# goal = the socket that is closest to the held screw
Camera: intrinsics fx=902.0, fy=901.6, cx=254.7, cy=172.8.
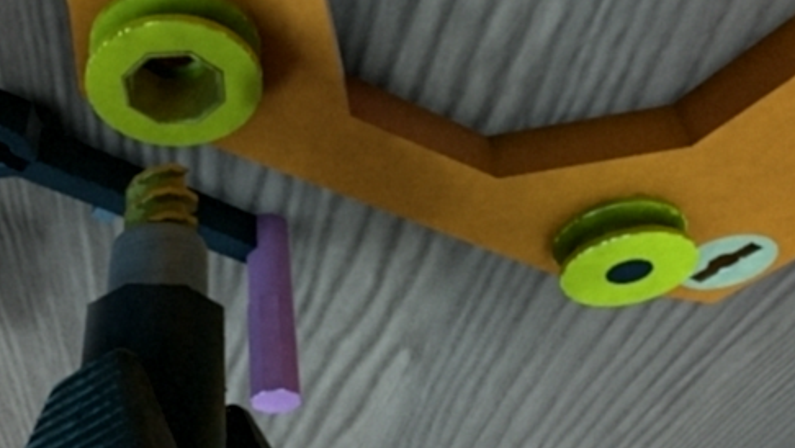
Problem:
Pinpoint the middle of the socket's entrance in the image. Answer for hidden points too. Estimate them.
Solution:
(174, 90)

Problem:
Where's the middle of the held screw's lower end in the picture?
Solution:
(162, 179)

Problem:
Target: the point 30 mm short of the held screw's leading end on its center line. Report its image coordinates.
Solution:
(155, 331)

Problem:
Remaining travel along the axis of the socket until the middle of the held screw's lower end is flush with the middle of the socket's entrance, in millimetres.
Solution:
24.4 mm

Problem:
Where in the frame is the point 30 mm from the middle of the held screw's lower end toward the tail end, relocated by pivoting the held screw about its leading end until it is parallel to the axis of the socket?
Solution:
(156, 332)

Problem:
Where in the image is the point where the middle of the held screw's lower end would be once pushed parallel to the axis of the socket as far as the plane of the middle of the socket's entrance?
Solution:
(166, 79)

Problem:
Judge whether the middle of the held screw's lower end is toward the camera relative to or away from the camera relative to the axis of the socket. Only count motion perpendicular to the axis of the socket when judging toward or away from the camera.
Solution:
Toward

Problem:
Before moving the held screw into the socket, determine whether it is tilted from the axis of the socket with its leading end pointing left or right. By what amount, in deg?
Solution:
Right, 0.3°

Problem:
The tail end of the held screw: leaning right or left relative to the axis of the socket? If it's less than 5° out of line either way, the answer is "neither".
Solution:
neither

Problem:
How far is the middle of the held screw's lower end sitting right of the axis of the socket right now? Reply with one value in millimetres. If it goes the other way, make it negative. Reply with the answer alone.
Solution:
-1.5

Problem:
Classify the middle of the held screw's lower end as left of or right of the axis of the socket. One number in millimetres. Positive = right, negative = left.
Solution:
-1.5

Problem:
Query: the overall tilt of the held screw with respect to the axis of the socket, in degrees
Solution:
0.6°
